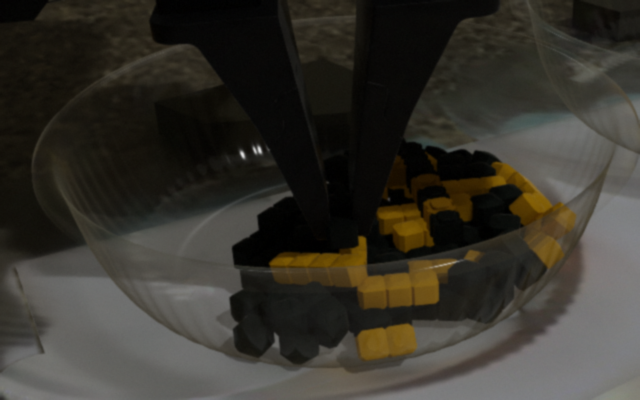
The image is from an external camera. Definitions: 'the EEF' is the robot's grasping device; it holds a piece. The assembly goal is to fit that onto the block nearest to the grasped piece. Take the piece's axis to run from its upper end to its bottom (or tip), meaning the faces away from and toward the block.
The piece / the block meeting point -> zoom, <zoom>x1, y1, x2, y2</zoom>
<zoom>270, 170, 390, 290</zoom>
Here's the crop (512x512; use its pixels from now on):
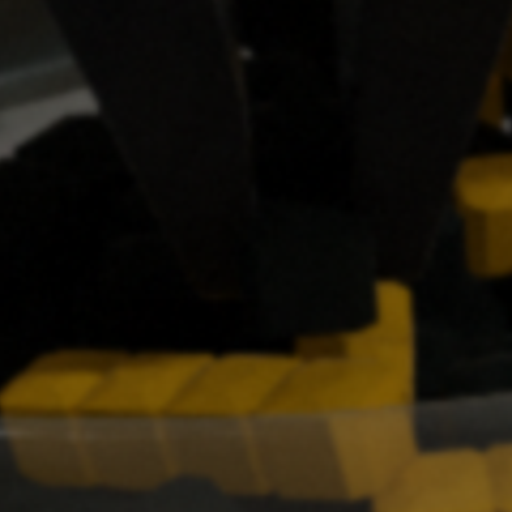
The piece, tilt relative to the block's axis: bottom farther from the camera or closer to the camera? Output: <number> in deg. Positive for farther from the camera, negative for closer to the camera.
-7
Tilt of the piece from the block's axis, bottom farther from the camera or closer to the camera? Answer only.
closer
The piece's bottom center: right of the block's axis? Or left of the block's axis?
left
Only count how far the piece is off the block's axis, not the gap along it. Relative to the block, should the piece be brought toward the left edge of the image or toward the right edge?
It should be brought toward the right edge.
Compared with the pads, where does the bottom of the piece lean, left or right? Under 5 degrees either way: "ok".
ok
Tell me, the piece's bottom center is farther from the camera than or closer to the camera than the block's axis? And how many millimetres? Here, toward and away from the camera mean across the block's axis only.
closer, 2.8 mm
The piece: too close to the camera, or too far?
Too close
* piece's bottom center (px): (309, 261)
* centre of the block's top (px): (351, 328)
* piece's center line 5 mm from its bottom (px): (303, 189)
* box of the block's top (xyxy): [292, 270, 410, 389]
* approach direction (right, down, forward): [0.07, 0.87, 0.49]
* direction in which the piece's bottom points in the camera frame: [0.09, 0.92, 0.38]
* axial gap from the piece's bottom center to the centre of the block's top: 7.0 mm
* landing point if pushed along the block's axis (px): (315, 353)
